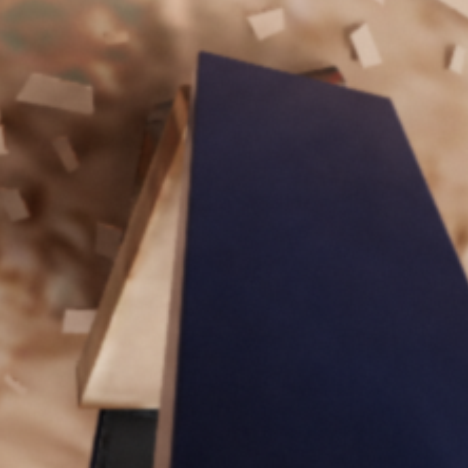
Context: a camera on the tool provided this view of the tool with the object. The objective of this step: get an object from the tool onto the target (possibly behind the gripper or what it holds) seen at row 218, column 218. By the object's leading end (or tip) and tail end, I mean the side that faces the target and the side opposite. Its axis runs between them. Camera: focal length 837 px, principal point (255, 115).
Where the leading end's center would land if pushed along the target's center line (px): (216, 214)
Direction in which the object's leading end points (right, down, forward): [-0.22, -0.52, 0.82]
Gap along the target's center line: 14.3 mm
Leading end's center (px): (215, 246)
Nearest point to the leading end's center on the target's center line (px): (217, 251)
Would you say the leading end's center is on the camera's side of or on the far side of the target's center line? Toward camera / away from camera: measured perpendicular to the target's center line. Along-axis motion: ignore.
Camera's side
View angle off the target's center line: 20.7°
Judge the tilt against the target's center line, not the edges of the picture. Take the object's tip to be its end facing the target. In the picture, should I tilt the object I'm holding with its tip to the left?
No
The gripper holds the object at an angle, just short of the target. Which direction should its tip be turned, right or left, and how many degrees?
Right, 11.5 degrees
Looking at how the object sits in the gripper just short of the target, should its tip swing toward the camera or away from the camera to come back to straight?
Its tip should swing 18.1° away from the camera.
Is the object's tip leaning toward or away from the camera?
It's leaning toward the camera.
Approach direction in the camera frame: [-0.03, -0.24, 0.97]
